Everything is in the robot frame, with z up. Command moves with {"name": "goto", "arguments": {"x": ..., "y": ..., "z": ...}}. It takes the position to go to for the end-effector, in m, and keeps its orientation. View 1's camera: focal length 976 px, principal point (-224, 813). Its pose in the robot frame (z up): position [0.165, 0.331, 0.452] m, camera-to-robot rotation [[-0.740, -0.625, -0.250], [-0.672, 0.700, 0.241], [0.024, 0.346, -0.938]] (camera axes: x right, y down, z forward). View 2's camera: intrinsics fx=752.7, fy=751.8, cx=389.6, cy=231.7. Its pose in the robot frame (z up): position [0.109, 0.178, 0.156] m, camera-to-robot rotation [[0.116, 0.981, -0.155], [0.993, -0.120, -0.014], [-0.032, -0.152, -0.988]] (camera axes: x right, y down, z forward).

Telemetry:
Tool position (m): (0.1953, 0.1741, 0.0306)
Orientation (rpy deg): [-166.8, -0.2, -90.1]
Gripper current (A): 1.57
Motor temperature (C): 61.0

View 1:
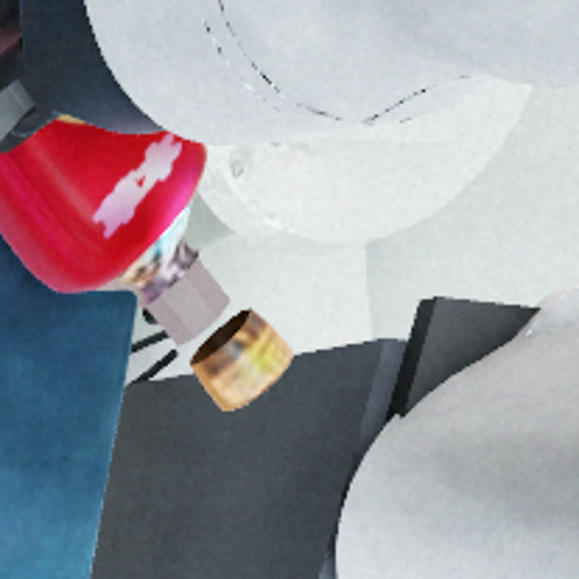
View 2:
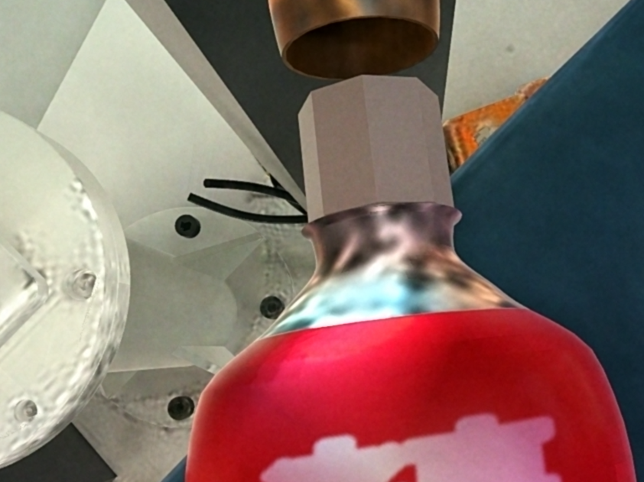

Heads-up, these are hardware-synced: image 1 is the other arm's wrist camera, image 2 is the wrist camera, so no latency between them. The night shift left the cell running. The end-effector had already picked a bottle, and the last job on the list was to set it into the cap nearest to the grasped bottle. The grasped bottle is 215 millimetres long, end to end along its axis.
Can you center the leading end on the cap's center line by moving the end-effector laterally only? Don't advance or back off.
{"name": "goto", "arguments": {"x": 0.1953, "y": 0.1740, "z": 0.0338}}
